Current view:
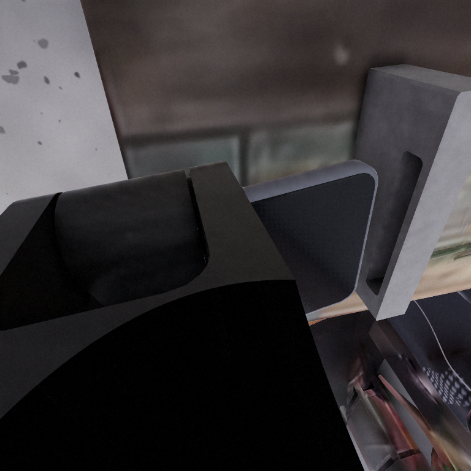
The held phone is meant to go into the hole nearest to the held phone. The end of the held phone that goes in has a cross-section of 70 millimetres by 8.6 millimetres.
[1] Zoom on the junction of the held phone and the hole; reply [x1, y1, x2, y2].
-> [201, 120, 471, 390]
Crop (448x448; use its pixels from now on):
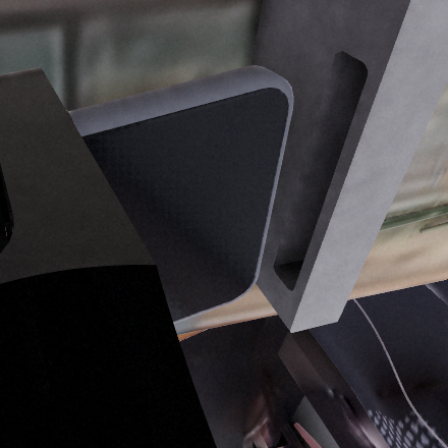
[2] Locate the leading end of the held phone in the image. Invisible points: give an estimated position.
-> (266, 193)
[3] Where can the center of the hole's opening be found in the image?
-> (311, 188)
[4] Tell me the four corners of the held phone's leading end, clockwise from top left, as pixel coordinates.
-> (275, 73), (302, 88), (258, 286), (241, 267)
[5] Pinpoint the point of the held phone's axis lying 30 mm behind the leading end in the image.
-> (159, 226)
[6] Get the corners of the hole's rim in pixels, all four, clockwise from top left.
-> (337, 48), (370, 66), (292, 294), (272, 269)
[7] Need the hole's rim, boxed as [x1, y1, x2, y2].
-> [272, 48, 370, 294]
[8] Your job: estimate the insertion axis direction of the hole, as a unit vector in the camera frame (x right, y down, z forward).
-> [0.97, -0.19, 0.13]
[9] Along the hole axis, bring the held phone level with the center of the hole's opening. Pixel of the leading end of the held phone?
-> (314, 183)
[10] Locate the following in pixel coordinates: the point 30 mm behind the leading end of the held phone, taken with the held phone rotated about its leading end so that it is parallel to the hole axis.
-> (154, 216)
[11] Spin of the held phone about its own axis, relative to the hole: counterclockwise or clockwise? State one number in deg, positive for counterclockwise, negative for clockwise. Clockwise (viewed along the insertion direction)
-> 1
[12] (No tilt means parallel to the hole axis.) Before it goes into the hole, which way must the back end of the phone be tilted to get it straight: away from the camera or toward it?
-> The back end must be tilted 4° away from the camera.
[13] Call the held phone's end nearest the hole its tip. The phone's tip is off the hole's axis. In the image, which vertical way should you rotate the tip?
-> Down
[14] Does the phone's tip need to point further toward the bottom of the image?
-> Yes
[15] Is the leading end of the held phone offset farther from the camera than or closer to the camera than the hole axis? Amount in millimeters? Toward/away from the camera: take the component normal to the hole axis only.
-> Closer, 2 mm
